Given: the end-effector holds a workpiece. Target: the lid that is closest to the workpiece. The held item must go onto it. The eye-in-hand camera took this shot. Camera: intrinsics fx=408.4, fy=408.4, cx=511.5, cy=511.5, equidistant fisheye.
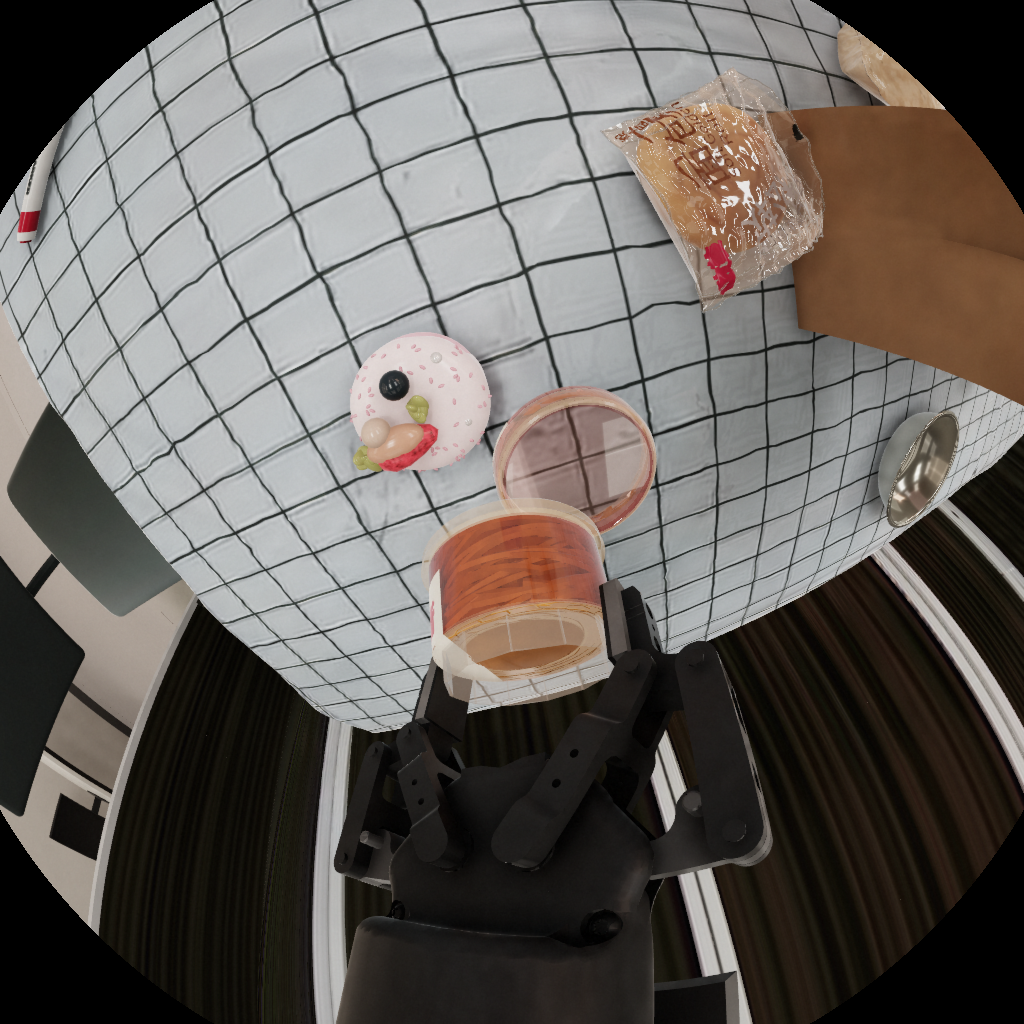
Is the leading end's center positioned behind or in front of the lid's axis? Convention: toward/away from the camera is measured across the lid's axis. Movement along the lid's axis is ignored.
behind
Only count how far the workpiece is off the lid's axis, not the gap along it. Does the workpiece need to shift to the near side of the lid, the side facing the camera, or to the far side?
near
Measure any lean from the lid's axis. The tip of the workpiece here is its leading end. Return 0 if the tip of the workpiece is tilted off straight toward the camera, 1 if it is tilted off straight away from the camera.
0
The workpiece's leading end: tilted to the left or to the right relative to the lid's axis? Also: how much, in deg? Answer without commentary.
right, 2.4°
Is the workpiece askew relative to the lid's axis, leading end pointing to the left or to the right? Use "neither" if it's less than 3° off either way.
neither
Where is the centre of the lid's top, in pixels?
(580, 477)
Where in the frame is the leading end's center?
(512, 559)
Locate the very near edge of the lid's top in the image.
(562, 401)
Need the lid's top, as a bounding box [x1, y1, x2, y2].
[497, 399, 656, 542]
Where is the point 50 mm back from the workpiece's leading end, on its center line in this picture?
(529, 660)
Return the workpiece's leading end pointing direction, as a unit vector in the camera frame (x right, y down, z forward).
[-0.13, -0.73, 0.67]
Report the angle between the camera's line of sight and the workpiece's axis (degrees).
54.5°
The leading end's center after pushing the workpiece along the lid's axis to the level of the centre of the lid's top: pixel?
(510, 545)
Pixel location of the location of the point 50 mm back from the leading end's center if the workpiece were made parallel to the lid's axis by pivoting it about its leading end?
(528, 648)
